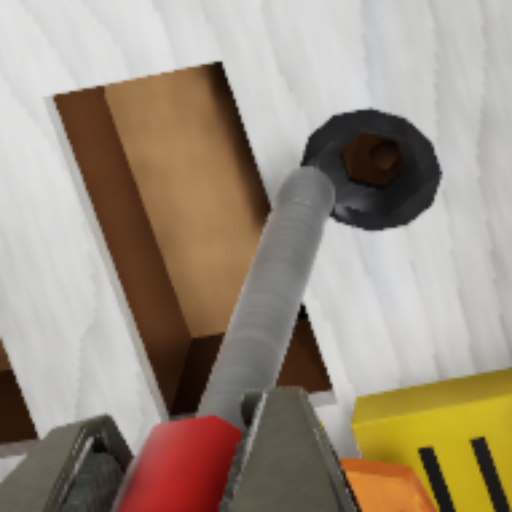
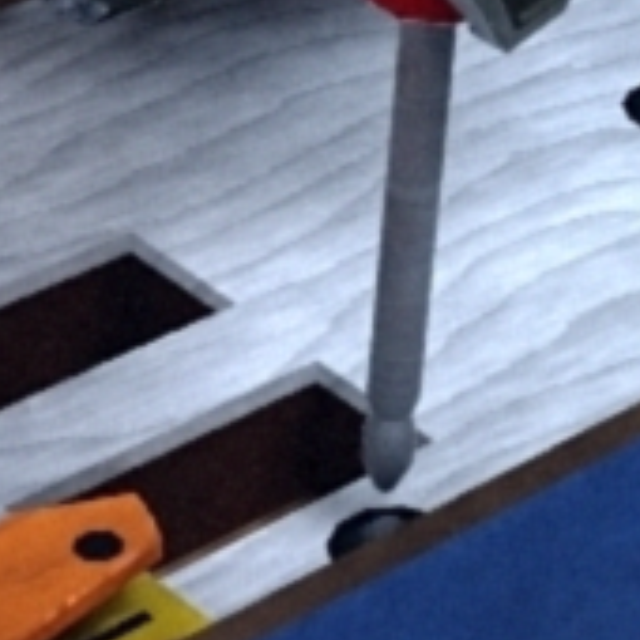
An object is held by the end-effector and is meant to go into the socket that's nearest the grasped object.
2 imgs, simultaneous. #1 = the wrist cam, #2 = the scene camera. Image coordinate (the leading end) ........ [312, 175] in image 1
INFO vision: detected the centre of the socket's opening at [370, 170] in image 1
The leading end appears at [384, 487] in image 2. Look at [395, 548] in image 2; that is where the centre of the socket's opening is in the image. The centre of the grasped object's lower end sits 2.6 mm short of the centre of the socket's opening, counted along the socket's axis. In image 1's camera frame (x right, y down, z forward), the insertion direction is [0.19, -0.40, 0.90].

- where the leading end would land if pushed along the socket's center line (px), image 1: [317, 157]
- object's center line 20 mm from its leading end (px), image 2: [406, 251]

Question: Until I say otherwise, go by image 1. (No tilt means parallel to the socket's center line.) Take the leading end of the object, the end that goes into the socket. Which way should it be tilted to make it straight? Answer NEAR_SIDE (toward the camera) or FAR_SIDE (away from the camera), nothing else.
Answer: NEAR_SIDE

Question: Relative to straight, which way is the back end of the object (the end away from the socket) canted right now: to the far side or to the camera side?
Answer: Camera side

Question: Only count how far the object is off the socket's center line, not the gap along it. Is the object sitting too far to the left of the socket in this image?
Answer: Yes

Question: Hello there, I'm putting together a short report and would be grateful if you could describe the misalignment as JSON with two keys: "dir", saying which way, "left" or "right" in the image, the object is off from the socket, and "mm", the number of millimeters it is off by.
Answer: {"dir": "left", "mm": 3.9}

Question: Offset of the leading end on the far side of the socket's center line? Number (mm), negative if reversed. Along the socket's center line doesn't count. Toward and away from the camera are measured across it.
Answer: 0.0
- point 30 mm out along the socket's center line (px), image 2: [412, 200]
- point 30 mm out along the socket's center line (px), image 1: [321, 410]
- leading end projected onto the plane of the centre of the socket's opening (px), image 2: [383, 515]

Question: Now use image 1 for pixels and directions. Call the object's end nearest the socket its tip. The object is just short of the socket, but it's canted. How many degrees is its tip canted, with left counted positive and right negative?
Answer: -2.5°

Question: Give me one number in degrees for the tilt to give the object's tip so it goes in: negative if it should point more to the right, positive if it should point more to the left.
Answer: +2.5°

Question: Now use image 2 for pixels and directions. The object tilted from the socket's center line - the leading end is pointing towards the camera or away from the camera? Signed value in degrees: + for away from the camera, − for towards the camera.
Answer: -3.3
